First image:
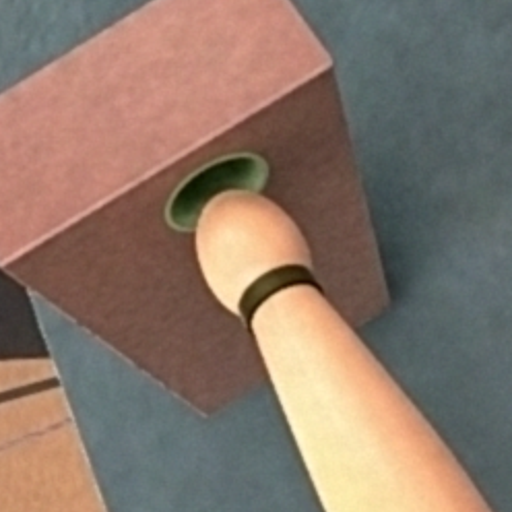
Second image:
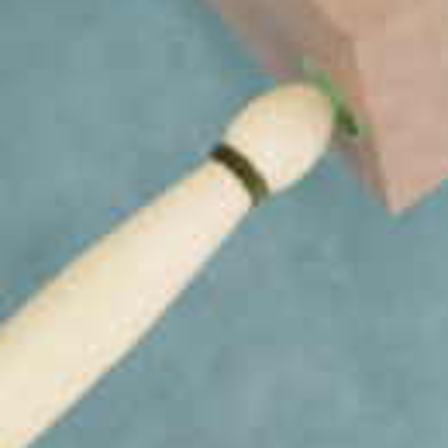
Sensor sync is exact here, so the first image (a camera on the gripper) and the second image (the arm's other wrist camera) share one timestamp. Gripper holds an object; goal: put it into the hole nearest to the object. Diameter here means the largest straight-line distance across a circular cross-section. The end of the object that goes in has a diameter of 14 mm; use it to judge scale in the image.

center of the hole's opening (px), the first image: [217, 194]
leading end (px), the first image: [221, 203]
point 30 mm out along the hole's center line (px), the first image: [324, 372]
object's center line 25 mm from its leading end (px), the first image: [300, 335]
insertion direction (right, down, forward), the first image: [-0.46, -0.80, 0.38]
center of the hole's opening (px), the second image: [332, 101]
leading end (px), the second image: [322, 95]
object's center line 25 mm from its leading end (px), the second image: [212, 199]
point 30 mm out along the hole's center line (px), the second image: [176, 203]
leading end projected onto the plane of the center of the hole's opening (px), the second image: [325, 93]
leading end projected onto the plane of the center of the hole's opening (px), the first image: [220, 200]
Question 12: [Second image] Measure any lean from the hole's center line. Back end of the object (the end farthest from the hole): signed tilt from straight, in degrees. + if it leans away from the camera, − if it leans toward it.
-6°
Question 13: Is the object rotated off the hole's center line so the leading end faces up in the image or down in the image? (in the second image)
up
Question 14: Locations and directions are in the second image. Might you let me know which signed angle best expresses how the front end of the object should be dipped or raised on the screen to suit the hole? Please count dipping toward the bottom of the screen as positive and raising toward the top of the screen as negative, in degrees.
+9°
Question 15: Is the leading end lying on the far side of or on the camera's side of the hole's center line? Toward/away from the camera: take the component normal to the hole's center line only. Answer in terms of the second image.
far side
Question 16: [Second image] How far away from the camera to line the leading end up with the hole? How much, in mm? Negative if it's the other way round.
-0.8
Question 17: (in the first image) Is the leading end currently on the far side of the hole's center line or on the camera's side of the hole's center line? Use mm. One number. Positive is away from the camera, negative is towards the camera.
1.8
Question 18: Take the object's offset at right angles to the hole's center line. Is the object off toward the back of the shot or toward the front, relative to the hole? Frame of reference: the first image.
Toward the back
